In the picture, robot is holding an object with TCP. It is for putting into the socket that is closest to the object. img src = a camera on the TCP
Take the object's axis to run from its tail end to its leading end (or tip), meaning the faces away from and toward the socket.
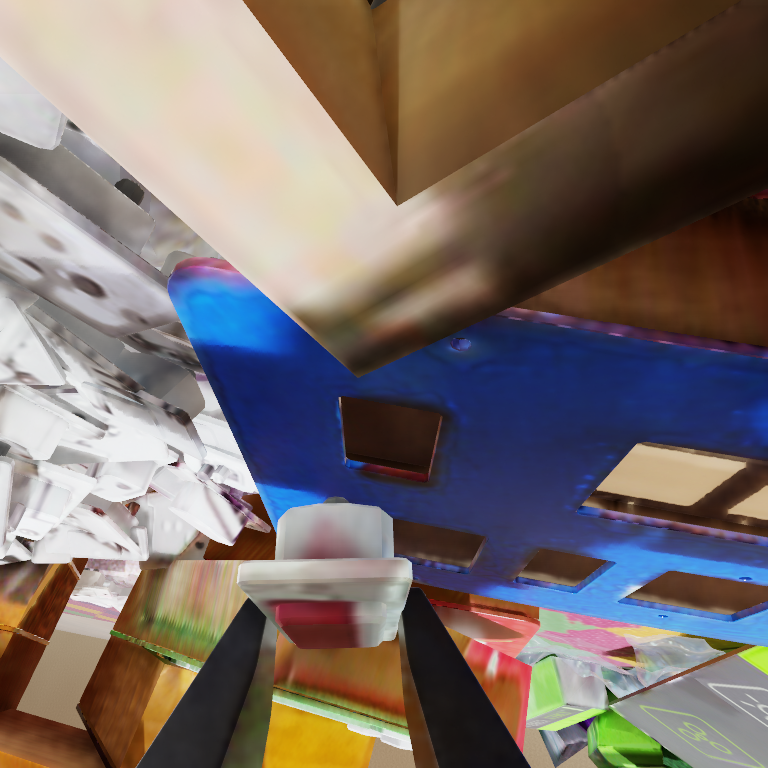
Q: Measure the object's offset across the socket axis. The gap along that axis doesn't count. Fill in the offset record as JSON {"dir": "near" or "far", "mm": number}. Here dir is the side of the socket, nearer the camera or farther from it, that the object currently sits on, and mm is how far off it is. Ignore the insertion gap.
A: {"dir": "near", "mm": 1.7}
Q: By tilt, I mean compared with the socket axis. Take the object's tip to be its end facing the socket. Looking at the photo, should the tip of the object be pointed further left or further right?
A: It should be pointed further right.
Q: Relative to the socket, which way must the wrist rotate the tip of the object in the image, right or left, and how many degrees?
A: Right, 12.7 degrees
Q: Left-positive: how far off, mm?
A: 6.7 mm
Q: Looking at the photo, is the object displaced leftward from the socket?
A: Yes
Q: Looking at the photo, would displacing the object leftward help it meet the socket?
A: No
